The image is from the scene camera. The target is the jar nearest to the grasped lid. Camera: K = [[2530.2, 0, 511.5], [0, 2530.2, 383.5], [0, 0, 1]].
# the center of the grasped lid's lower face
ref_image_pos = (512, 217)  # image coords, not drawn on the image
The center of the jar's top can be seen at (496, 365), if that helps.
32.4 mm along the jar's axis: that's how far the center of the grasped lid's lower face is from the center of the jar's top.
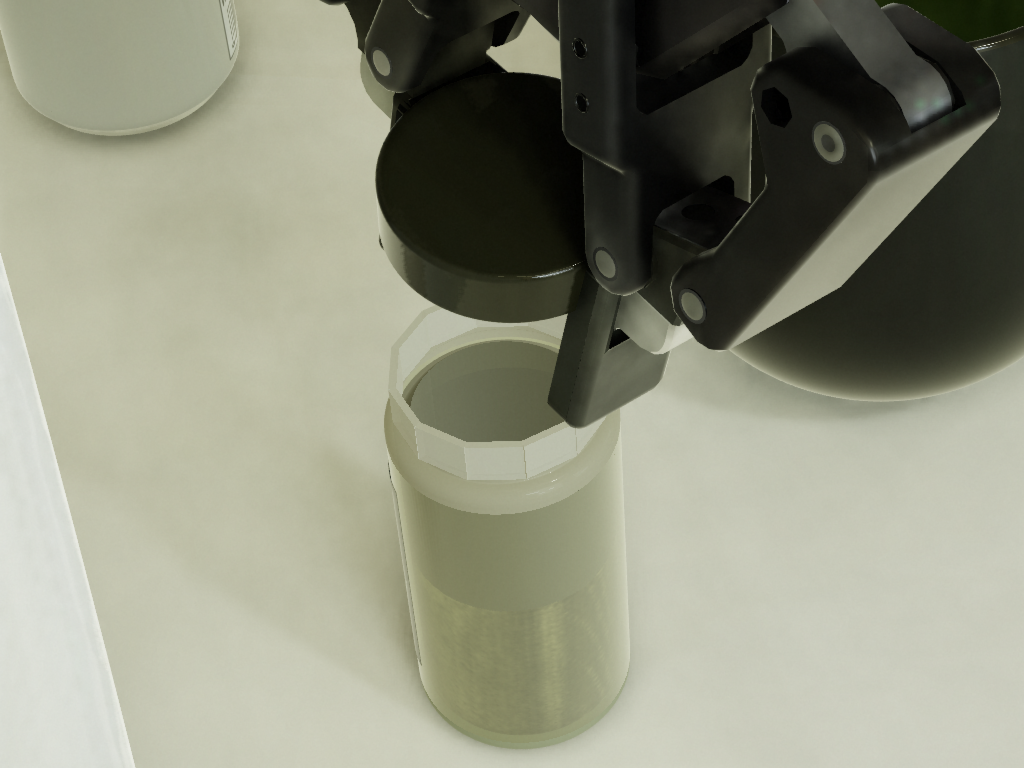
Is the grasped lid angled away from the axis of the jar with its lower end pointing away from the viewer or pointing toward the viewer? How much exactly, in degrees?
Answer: Away, 6.7°
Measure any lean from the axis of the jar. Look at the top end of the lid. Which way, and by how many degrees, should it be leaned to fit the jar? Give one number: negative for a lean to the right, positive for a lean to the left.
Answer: +2.3°
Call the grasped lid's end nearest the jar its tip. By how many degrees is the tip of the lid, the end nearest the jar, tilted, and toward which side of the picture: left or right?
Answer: 2.3° to the left
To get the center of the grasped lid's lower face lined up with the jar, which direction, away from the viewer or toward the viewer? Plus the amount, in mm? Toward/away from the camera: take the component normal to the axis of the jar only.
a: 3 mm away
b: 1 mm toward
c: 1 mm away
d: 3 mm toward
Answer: d
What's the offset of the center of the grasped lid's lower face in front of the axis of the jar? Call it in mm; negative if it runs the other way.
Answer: -3
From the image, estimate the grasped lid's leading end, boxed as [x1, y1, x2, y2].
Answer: [378, 116, 646, 324]
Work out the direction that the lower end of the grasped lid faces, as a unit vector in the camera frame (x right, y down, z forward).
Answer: [0.01, 0.58, 0.81]
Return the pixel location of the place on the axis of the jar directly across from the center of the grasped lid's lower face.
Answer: (484, 233)
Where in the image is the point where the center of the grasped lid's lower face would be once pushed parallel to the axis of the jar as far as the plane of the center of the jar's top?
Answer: (523, 349)
